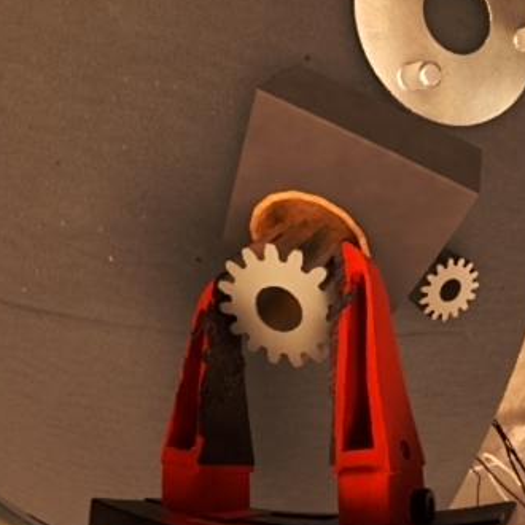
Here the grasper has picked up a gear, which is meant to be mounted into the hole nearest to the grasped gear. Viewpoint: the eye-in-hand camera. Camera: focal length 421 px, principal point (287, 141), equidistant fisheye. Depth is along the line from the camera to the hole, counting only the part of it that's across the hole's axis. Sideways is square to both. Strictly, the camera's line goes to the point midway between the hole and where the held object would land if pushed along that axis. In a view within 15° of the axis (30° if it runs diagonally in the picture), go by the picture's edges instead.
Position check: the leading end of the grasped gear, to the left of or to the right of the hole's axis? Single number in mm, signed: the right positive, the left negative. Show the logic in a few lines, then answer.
Leading end at (309, 276), hole at (307, 246)
Gap along the axis ≈ 15.8 mm
Pushed straight in, it lands at (325, 248)
Its miss has a component of 16.8 px to the right
Scale that way ≈ 2.64 px/mm
Offset = 16.8 / 2.64 = 6.4 mm
Final answer: 6.4
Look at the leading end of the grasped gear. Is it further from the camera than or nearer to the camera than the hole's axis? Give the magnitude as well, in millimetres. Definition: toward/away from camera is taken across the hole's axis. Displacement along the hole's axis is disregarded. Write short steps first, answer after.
Leading end at (309, 276), hole at (307, 246)
Gap along the axis ≈ 15.8 mm
Pushed straight in, it lands at (325, 248)
Its miss has a component of 7.4 px nearer to the camera
Scale that way ≈ 1.84 px/mm
Offset = 7.4 / 1.84 = 4.0 mm
Final answer: Nearer, 4.0 mm
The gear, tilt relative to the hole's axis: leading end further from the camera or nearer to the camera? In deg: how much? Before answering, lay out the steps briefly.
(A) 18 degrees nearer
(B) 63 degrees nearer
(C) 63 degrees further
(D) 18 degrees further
If it were straight, the gear would be seen about 50° from end-on
It's seen about 32° from end-on
Its back end leans 50 - 32 = 18° nearer to the camera, so its leading end points further from the camera
Final answer: D
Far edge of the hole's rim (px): (288, 278)
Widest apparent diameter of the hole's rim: 115 px
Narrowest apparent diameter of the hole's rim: 80 px
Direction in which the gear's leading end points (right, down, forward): [0.40, -0.10, 0.91]
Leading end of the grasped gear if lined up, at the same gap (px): (289, 273)
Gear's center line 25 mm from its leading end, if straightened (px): (277, 328)
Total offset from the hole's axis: 7.5 mm
